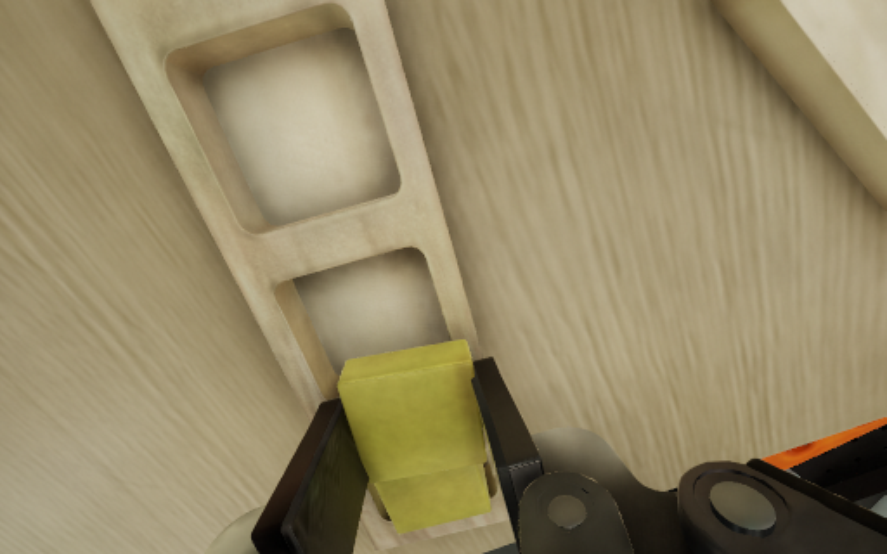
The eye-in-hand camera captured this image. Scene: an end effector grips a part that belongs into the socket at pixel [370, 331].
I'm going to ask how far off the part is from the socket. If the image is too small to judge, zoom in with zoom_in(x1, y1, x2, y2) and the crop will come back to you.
zoom_in(100, 94, 560, 554)
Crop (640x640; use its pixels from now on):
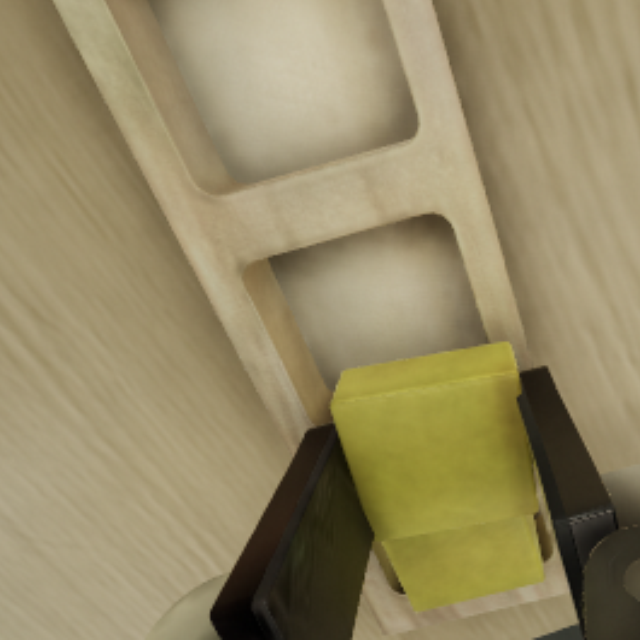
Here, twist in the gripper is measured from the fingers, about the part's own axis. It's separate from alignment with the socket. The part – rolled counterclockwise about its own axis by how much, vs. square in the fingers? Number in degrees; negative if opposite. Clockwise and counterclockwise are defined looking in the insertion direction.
-5.6
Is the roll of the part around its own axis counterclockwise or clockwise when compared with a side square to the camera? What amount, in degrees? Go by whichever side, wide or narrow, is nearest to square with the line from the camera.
10.9 degrees counterclockwise
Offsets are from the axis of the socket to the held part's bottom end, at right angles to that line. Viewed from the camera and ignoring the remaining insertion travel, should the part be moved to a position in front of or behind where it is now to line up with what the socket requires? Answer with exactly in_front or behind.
in_front
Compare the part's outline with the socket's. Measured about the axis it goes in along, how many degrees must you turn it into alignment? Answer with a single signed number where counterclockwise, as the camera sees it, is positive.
+6.1 degrees
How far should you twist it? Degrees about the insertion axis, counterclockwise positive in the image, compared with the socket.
+6.1
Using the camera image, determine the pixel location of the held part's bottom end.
[441, 422]
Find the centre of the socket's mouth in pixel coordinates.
[376, 330]
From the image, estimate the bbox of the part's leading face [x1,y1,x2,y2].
[340, 338, 530, 497]
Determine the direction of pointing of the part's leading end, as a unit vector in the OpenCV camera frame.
[-0.07, -0.32, 0.94]
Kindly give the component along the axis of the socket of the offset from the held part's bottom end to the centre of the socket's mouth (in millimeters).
4
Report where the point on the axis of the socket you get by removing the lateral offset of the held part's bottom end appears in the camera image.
[372, 341]
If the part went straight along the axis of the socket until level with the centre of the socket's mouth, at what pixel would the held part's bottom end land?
[442, 408]
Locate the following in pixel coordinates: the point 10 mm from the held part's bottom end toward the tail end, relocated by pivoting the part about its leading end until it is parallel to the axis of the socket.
[439, 460]
